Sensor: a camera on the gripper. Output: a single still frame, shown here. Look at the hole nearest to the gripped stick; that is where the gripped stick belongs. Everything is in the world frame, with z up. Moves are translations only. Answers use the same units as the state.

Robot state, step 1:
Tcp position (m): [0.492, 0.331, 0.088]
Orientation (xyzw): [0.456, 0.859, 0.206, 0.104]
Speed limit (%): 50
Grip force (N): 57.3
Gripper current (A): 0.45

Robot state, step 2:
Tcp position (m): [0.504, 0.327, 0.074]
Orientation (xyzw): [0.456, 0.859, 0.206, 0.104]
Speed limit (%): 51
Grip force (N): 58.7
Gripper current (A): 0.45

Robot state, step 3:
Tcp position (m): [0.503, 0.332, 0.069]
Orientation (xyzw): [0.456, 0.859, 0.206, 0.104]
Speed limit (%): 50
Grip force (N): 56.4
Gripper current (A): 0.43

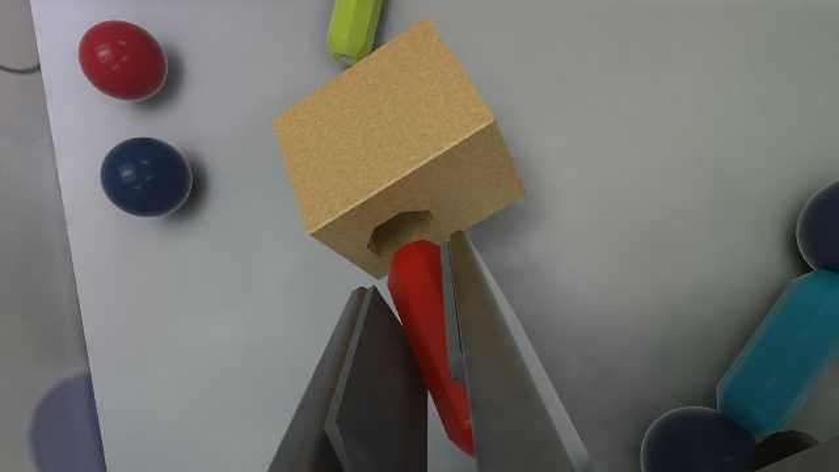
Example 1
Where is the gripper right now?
[0.503, 0.332, 0.069]

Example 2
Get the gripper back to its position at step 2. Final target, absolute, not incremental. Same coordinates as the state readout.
[0.504, 0.327, 0.074]

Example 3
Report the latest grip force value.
56.4 N

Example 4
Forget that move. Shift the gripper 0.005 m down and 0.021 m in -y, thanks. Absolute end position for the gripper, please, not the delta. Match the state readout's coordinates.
[0.503, 0.311, 0.064]
